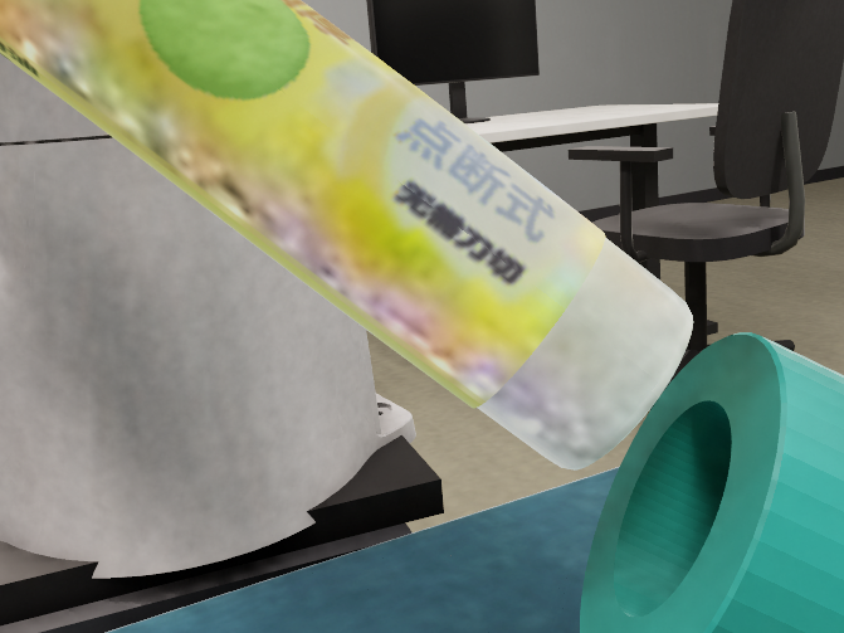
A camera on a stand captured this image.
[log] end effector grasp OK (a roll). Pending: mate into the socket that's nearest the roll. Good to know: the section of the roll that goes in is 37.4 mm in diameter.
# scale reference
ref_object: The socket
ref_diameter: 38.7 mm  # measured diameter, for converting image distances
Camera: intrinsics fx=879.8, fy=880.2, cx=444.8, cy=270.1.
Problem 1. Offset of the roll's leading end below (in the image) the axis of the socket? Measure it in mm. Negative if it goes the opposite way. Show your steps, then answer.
Leading end at (629, 389), socket at (667, 504)
Gap along the axis ≈ 14.5 mm
Pushed straight in, it lands at (704, 424)
Its miss has a component of 87.9 px toward the top of the picture
Scale that way ≈ 5.84 px/mm
Offset = 87.9 / 5.84 = 15.1 mm
=> -15.1

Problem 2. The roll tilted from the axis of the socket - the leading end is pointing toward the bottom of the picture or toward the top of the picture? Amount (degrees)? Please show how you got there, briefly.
Leading end at (629, 389)
50 mm back along its center line: (395, 213)
If it were straight, that would be at (365, 264)
The difference has a component of 58.7 px toward the top of the picture
At about 5.88 px/mm, that's 58.7 / 5.88 = 10.0 mm
Its back end leans asin(10.0 / 50) = 12° that way, so its leading end points toward the bottom of the picture
=> down, 12°
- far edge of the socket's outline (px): (635, 483)
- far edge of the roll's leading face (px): (602, 381)
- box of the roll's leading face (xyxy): [565, 308, 697, 473]
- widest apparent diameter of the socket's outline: 231 px
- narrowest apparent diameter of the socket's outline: 86 px
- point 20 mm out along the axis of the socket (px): (563, 455)
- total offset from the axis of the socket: 15.1 mm
